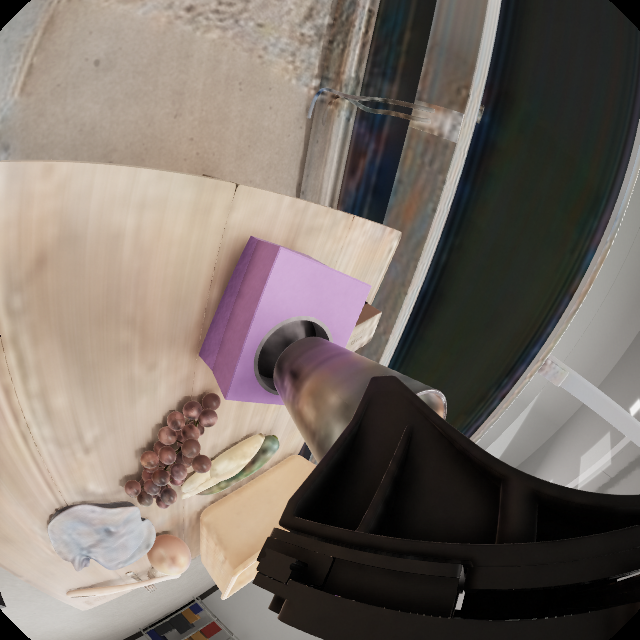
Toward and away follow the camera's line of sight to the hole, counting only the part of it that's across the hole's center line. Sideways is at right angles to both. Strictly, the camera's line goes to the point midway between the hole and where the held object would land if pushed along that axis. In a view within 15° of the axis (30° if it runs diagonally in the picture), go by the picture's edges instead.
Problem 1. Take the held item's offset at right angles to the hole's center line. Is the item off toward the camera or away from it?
away

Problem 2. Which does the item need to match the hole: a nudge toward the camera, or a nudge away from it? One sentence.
It needs a nudge toward the camera.

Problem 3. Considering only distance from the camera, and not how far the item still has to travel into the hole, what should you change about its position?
Move it closer to the camera
